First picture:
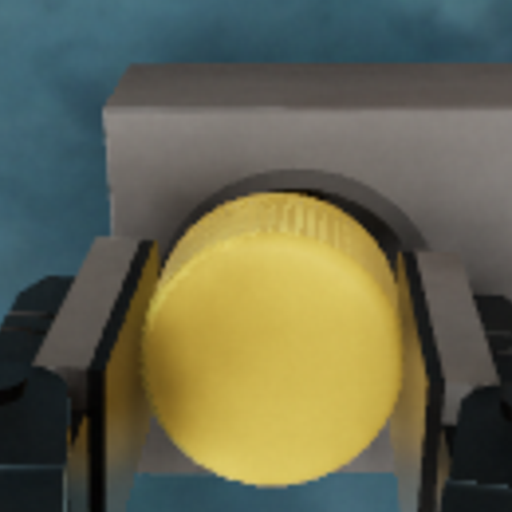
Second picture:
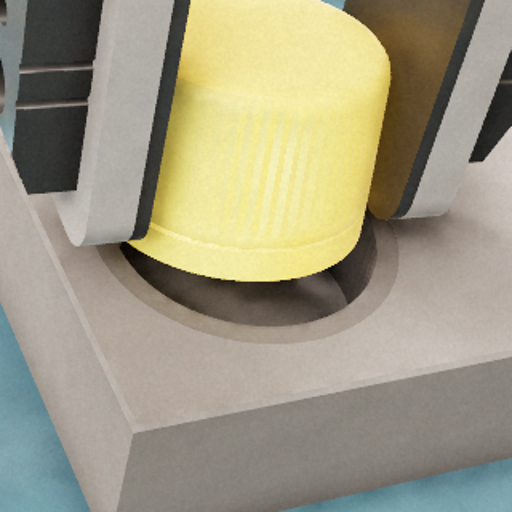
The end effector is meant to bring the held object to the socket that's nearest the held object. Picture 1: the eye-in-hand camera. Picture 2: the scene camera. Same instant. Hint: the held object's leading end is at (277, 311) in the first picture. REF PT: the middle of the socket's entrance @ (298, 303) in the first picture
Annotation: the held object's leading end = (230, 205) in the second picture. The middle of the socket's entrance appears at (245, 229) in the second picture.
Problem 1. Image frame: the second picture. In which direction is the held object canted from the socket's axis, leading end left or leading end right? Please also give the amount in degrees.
4° right

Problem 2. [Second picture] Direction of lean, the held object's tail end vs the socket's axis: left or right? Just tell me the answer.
left

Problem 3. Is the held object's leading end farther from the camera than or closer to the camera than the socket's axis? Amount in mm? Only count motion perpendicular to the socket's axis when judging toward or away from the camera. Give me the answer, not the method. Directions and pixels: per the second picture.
0.8 mm closer

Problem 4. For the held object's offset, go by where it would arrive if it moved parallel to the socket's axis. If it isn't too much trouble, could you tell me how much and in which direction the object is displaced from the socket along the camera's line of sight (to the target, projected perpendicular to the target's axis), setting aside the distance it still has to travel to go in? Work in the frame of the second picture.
0.8 mm toward the camera

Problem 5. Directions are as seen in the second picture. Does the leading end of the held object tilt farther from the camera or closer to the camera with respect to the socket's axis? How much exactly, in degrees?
9° closer

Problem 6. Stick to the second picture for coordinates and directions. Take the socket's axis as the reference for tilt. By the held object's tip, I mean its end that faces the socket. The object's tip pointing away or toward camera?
toward

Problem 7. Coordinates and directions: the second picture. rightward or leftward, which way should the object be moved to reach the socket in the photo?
rightward

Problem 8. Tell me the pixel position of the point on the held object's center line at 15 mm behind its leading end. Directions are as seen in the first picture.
(273, 349)

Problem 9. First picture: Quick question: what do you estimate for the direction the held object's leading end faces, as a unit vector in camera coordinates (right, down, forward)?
[-0.01, -0.15, 0.99]

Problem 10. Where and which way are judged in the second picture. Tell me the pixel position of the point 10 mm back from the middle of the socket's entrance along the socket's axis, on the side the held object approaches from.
(263, 160)

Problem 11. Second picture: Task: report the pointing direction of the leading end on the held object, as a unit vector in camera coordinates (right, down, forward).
[-0.14, 0.80, 0.59]

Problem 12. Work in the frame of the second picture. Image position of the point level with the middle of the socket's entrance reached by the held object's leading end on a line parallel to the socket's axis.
(224, 228)

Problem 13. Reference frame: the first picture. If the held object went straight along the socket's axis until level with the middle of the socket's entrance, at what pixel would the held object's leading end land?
(279, 299)
